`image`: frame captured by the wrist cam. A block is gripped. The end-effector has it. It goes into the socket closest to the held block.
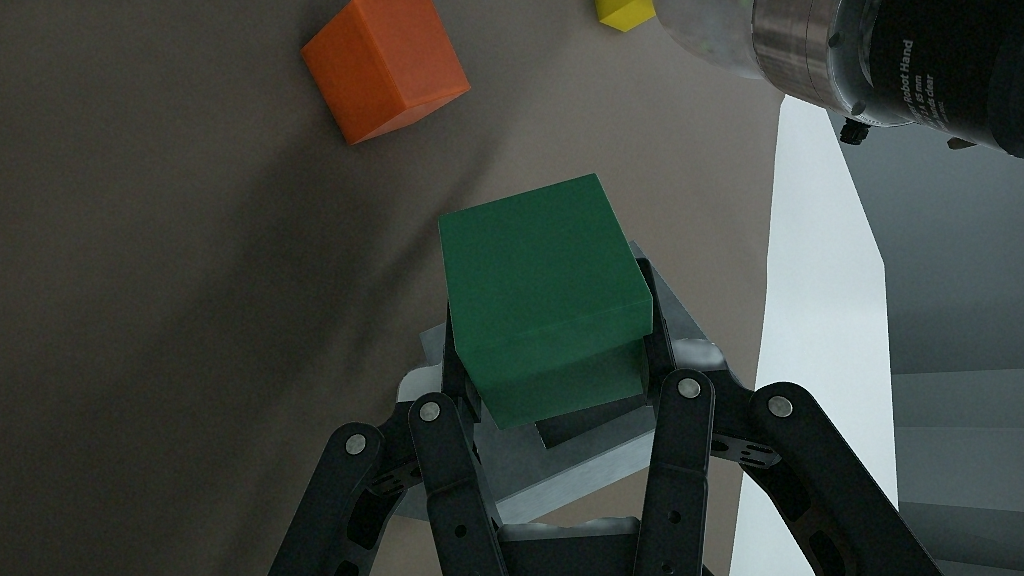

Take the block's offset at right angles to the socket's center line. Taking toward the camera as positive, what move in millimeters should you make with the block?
-6.8 mm

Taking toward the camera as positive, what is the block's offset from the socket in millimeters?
6.8 mm

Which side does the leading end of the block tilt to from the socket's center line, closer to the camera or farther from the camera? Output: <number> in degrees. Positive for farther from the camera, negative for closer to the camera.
-1

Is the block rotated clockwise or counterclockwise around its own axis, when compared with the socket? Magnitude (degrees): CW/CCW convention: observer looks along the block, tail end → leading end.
clockwise, 10°

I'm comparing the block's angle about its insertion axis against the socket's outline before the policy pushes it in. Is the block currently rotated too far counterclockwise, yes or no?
No.

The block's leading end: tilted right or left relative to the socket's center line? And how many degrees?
left, 1°

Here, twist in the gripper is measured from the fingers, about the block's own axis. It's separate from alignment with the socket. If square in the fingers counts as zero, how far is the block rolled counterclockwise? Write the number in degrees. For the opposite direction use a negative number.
9
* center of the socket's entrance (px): [581, 363]
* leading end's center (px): [556, 346]
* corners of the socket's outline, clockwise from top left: [498, 339], [610, 289], [676, 390], [546, 450]
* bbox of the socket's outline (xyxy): [498, 289, 676, 450]
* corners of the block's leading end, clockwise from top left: [476, 309], [605, 274], [652, 392], [498, 432]
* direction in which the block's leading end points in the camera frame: [0.19, 0.60, 0.77]
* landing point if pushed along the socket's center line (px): [567, 383]
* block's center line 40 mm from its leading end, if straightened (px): [535, 273]
